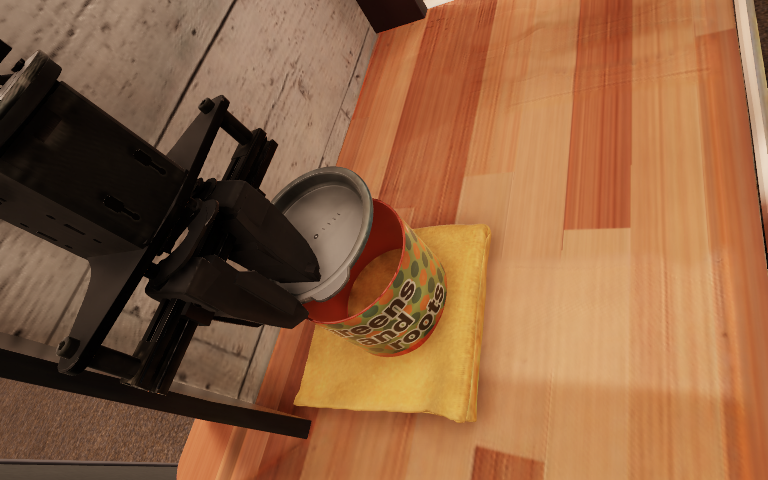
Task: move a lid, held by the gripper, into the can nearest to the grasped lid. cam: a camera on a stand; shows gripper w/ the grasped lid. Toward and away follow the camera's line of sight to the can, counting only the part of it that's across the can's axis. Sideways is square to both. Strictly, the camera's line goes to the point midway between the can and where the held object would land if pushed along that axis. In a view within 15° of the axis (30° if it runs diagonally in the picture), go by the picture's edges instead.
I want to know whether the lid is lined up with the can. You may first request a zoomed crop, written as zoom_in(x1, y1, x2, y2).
zoom_in(240, 110, 450, 320)
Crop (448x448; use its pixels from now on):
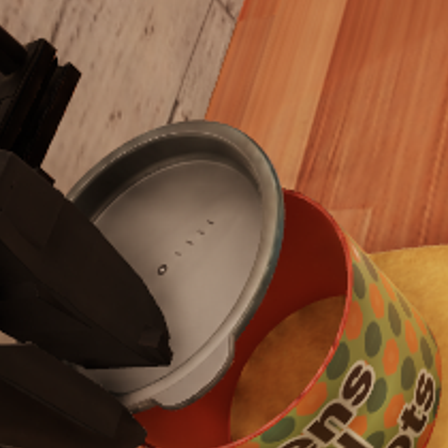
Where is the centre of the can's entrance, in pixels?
(218, 312)
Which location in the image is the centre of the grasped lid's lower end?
(158, 272)
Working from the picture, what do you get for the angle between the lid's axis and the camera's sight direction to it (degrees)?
48°
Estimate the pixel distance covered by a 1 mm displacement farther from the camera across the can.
3.4
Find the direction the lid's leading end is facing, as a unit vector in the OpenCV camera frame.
[0.49, 0.44, 0.75]
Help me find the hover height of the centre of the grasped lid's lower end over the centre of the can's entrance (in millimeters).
14.5 mm
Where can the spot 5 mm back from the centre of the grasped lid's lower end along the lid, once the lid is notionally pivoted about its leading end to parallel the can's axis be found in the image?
(143, 261)
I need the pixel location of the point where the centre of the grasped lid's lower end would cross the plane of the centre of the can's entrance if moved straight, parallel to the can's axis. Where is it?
(198, 304)
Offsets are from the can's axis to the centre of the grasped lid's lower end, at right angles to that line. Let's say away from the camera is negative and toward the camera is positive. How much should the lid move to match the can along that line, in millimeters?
+6.5 mm
